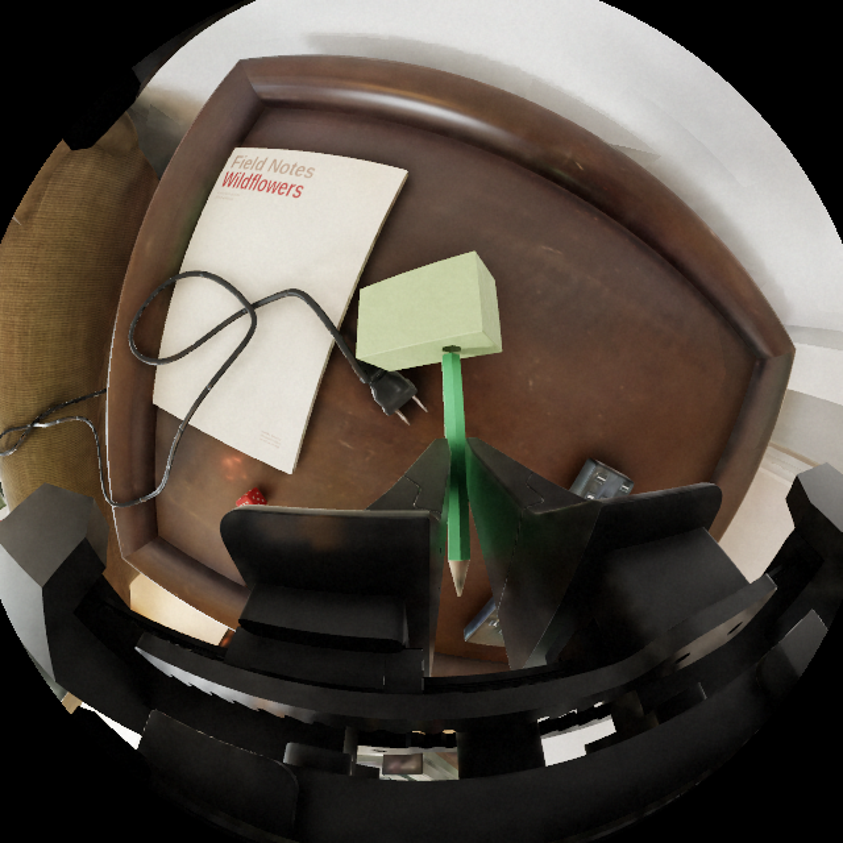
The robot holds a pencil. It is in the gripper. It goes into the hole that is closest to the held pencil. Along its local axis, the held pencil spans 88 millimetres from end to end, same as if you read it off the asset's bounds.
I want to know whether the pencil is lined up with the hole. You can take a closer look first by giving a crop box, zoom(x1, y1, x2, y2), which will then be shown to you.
zoom(390, 310, 530, 450)
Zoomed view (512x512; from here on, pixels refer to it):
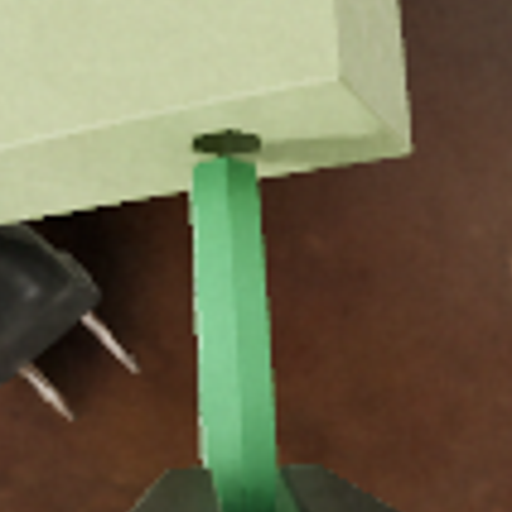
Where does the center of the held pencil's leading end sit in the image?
[222, 174]
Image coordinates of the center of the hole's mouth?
[227, 143]
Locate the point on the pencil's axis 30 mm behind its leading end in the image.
[237, 433]
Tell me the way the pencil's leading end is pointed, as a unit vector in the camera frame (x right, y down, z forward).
[-0.01, -0.93, 0.36]
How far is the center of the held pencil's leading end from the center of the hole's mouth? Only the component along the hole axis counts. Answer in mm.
2.4 mm
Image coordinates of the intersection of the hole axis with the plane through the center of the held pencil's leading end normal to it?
[227, 164]
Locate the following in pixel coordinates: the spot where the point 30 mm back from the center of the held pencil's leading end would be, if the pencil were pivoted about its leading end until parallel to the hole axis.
[230, 448]
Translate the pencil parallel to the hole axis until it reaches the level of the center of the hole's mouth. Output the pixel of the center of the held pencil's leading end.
[222, 153]
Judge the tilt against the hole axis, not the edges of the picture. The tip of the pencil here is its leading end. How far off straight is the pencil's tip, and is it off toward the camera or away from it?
14°, away from the camera
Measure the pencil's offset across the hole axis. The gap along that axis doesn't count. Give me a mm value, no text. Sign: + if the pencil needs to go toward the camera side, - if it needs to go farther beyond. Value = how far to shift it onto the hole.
3.3
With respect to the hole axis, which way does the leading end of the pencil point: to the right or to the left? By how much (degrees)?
left, 1 degree
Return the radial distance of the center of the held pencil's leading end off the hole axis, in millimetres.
3.3 mm
